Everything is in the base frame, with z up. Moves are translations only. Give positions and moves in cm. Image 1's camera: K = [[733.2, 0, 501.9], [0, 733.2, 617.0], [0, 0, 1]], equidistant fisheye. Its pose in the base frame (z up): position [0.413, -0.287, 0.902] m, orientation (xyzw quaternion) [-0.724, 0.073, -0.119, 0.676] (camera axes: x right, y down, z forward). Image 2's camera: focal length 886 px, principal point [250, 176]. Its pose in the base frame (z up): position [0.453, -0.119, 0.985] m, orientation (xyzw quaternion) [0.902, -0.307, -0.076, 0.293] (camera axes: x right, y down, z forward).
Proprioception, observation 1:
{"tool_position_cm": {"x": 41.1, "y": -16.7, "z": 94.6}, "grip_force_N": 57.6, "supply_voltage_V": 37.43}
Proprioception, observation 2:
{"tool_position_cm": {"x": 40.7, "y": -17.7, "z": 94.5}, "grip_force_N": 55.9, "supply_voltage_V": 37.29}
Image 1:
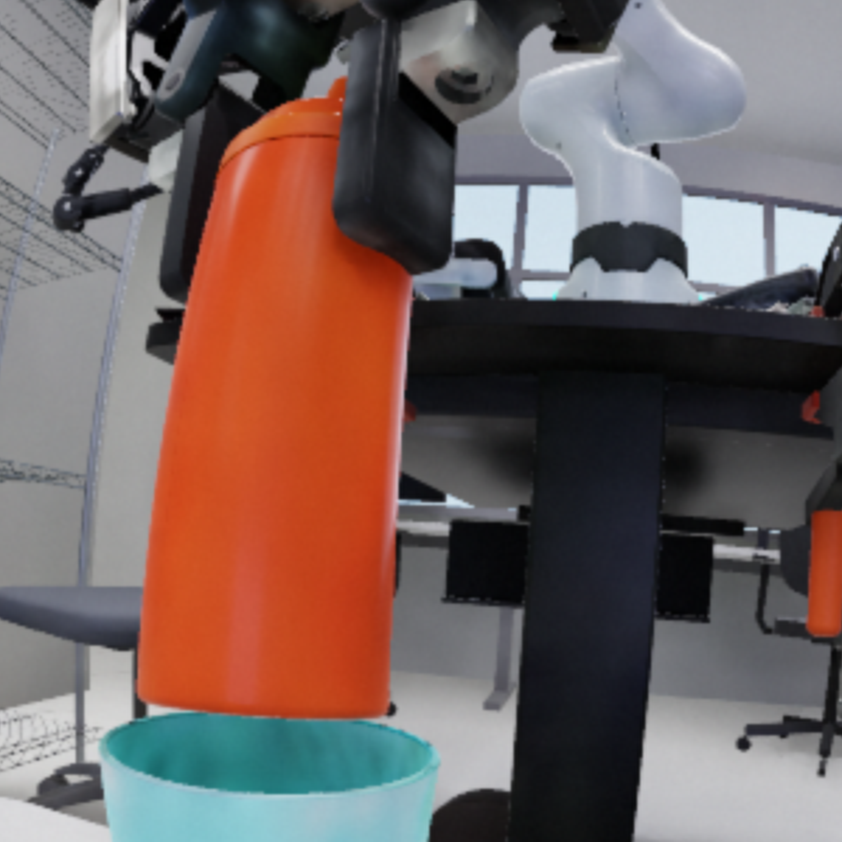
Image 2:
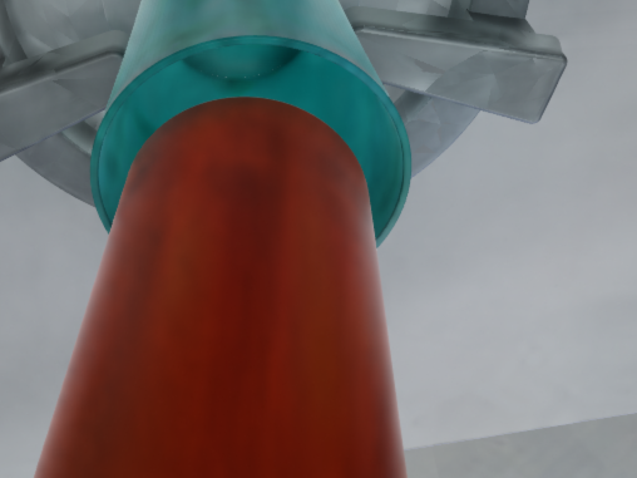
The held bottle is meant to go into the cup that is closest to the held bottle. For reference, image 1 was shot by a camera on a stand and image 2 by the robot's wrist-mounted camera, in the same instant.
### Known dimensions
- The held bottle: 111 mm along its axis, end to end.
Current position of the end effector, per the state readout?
{"x": 40.7, "y": -17.7, "z": 94.5}

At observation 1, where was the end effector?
{"x": 41.1, "y": -16.7, "z": 94.6}

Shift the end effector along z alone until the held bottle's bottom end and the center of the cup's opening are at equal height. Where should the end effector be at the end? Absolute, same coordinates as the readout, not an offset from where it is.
{"x": 40.7, "y": -17.7, "z": 94.0}

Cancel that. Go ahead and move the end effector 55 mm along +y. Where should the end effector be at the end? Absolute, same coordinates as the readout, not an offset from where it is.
{"x": 40.7, "y": -12.2, "z": 94.5}
